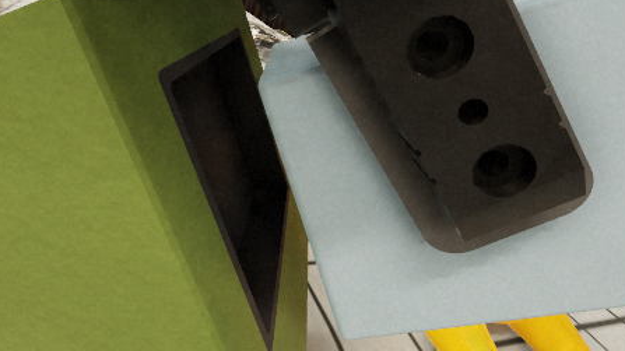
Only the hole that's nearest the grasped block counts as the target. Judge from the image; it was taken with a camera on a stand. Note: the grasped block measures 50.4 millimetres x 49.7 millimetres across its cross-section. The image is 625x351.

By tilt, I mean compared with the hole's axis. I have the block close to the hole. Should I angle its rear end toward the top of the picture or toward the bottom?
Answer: Bottom
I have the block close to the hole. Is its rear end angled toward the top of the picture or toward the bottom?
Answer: Top
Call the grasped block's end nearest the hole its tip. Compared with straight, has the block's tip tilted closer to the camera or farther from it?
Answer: Closer to the camera.
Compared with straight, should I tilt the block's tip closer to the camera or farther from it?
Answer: Farther from the camera.
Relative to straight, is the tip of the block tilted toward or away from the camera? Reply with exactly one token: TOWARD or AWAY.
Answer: TOWARD
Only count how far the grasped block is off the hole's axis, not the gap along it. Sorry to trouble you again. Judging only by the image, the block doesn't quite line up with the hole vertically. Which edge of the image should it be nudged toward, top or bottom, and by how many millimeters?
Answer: Top, 3.3 mm
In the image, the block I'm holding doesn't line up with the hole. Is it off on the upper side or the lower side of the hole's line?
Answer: lower
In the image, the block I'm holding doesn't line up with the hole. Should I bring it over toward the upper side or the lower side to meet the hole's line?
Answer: upper
